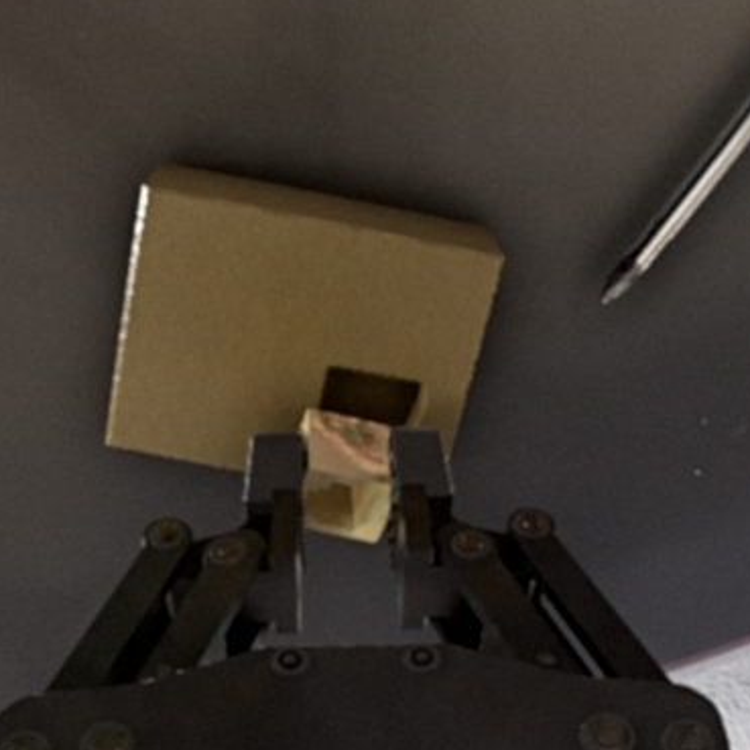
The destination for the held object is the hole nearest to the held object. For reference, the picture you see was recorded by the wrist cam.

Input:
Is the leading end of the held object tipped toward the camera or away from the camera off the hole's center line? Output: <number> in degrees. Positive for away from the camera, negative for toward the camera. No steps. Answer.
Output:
-13
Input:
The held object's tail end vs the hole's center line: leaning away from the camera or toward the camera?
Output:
Away
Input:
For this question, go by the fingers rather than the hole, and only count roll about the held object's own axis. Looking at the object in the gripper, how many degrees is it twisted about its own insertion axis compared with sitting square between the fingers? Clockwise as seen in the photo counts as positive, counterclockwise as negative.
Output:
19°
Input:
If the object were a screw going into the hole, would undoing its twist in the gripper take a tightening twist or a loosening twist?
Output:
It would take a loosening twist of 19 degrees.
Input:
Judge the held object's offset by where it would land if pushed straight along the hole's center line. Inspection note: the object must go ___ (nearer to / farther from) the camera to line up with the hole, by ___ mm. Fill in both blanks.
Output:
Nearer to, 4.4 mm
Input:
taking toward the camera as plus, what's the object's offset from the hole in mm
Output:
-4.4 mm
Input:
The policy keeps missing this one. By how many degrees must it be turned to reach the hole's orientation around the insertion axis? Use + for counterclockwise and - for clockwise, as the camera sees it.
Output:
5°
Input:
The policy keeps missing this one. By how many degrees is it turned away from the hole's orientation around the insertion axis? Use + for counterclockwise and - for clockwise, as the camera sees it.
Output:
-5°
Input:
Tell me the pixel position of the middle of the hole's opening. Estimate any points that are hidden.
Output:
[370, 412]
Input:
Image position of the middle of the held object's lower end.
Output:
[341, 446]
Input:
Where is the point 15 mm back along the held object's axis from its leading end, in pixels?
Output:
[344, 503]
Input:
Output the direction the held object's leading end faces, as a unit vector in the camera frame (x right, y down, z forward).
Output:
[-0.02, -0.52, 0.85]
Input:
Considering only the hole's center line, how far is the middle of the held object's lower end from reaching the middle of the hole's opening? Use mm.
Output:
4.1 mm
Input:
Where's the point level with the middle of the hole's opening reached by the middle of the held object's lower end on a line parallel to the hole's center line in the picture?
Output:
[341, 436]
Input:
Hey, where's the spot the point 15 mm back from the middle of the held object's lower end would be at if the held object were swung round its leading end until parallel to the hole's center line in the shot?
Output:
[343, 487]
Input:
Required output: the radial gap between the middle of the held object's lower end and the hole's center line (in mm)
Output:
7.2 mm
